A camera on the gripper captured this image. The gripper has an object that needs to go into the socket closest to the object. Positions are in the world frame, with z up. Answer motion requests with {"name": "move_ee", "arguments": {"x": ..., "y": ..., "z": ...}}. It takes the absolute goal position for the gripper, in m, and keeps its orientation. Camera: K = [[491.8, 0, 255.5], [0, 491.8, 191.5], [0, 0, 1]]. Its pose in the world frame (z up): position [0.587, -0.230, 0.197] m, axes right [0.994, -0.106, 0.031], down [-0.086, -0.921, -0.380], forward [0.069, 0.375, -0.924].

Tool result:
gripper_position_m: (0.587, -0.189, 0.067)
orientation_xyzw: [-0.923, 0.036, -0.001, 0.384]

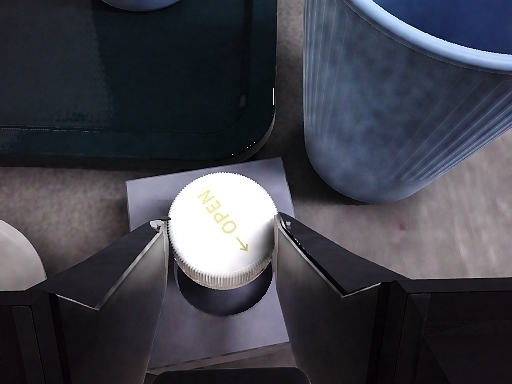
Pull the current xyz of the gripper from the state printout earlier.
(0.587, -0.189, 0.067)

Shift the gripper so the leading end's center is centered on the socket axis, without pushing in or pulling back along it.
{"name": "move_ee", "arguments": {"x": 0.586, "y": -0.193, "z": 0.067}}
